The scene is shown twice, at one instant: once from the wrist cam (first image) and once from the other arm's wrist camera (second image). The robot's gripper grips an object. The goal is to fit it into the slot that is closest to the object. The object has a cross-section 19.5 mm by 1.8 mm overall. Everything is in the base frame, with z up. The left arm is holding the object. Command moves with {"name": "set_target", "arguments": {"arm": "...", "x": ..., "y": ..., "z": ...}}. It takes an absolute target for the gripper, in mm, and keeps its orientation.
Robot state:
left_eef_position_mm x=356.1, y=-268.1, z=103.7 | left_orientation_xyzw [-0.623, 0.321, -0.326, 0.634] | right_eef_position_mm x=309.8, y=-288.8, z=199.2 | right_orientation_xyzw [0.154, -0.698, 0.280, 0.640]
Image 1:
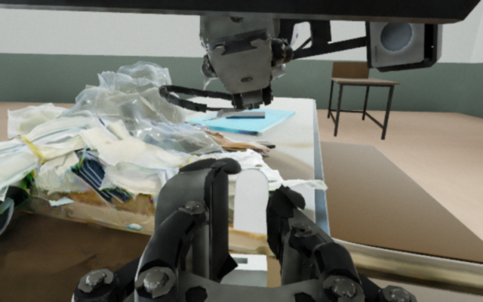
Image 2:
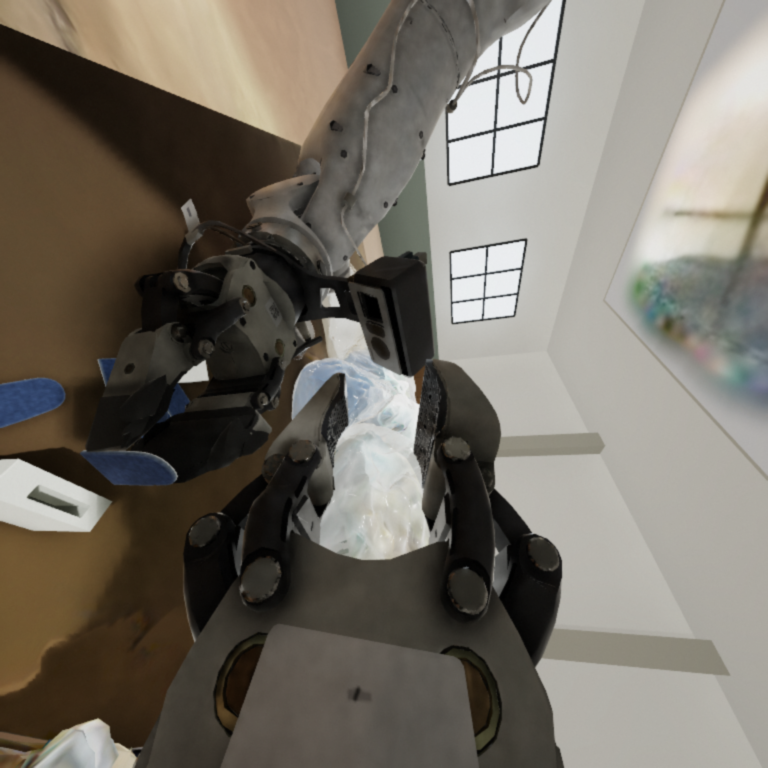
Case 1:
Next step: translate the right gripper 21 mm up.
{"name": "set_target", "arguments": {"arm": "right", "x": 309.8, "y": -288.8, "z": 220.2}}
